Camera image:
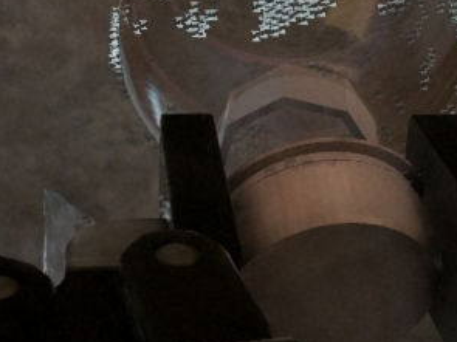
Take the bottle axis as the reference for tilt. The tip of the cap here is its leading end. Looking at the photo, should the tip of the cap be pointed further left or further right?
It should be pointed further right.
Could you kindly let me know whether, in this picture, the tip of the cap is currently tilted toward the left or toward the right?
The tip is tilted toward the left.
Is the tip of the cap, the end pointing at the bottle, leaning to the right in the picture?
No
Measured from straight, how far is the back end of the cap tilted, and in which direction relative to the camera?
12.1°, away from the camera
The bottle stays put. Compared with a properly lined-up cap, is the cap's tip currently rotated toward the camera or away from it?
The tip is rotated 12.1° toward the camera.
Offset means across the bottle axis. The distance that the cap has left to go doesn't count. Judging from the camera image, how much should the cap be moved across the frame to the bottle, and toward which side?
2.4 mm toward the left
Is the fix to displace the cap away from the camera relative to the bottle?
Yes
